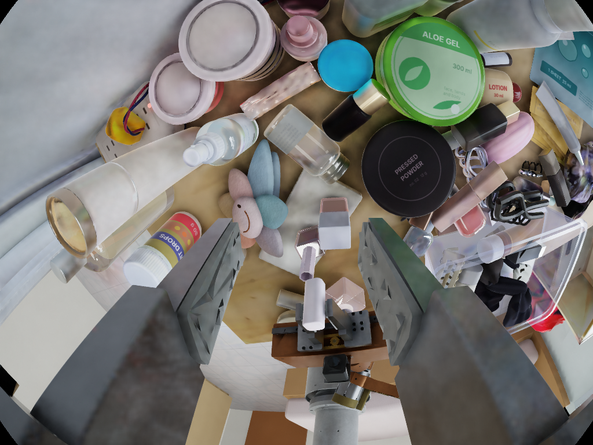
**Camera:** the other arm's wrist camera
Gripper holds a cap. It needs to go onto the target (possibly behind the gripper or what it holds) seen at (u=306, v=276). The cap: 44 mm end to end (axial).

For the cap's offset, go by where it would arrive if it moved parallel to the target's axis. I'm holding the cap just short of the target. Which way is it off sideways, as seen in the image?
Right.

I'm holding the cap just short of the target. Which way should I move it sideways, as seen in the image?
Left.

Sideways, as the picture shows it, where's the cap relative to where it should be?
Too far right

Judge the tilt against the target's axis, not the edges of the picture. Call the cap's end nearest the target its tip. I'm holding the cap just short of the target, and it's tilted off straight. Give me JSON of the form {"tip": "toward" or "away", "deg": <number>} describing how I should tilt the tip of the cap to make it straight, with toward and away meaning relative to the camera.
{"tip": "away", "deg": 11}

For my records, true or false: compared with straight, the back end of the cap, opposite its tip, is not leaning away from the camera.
False

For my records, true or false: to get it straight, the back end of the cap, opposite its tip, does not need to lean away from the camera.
True

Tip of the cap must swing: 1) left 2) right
2
